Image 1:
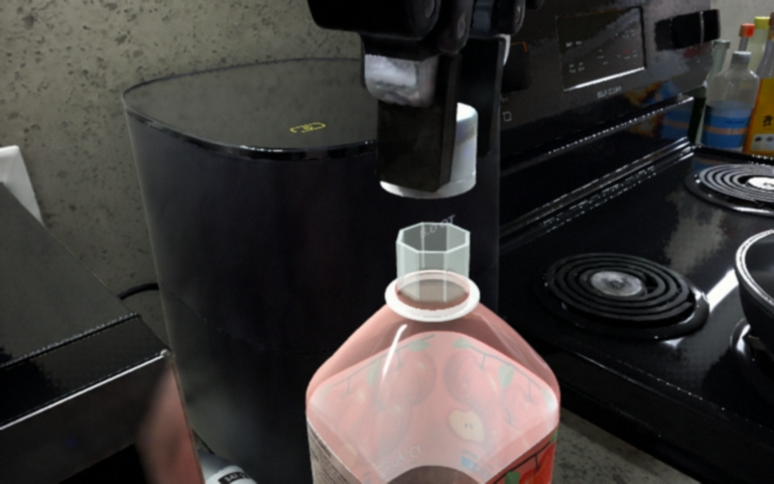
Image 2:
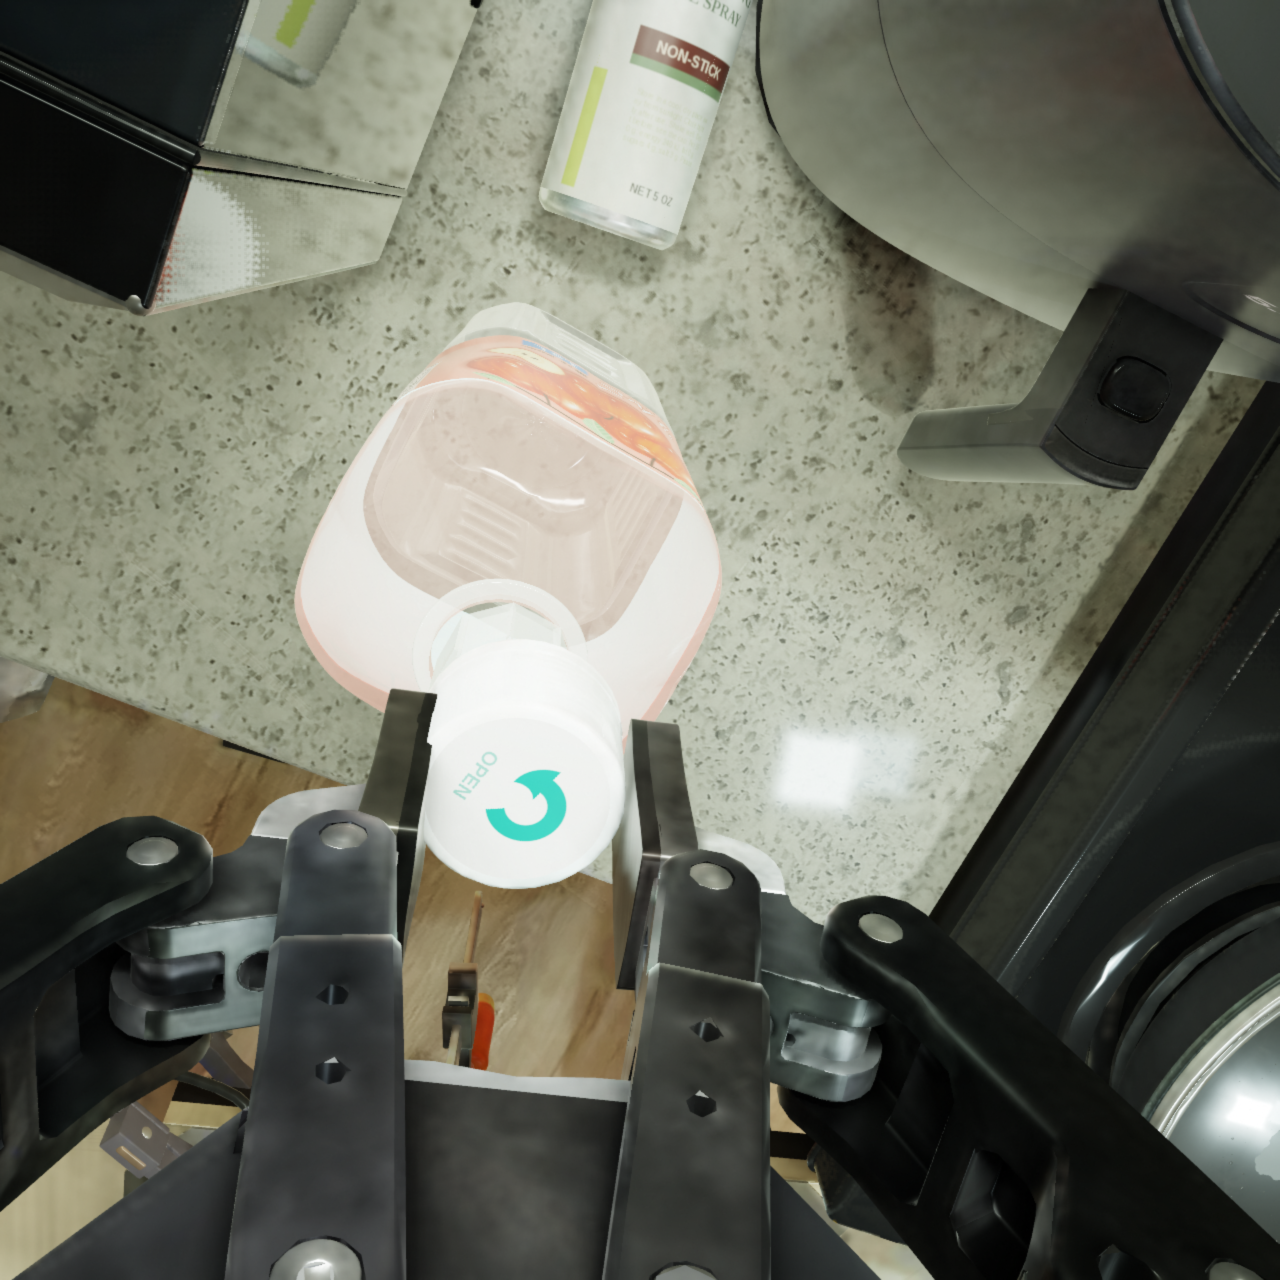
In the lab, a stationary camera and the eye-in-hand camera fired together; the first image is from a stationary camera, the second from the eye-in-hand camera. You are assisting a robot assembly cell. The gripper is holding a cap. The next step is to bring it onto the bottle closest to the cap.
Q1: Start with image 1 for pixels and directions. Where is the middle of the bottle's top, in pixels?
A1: [433, 236]
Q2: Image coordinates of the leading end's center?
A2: [427, 181]
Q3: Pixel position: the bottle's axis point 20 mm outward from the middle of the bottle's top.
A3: [434, 178]
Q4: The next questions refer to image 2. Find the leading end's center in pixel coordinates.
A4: [522, 728]
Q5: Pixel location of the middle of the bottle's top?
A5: [502, 705]
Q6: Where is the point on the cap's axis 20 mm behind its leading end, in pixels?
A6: [517, 789]
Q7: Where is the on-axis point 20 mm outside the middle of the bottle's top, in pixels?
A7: [496, 756]
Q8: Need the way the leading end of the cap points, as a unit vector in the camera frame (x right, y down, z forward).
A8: [-0.06, -0.36, 0.93]
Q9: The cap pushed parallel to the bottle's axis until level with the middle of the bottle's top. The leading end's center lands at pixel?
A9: [525, 686]
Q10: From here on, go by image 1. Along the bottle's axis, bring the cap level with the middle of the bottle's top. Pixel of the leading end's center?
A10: [427, 230]
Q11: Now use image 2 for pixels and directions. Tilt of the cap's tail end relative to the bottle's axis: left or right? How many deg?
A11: 0°
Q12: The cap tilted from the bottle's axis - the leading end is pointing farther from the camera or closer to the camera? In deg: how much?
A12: closer, 1°
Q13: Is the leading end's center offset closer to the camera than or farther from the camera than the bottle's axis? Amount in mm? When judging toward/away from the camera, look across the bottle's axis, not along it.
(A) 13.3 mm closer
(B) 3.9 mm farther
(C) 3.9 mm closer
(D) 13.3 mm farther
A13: C
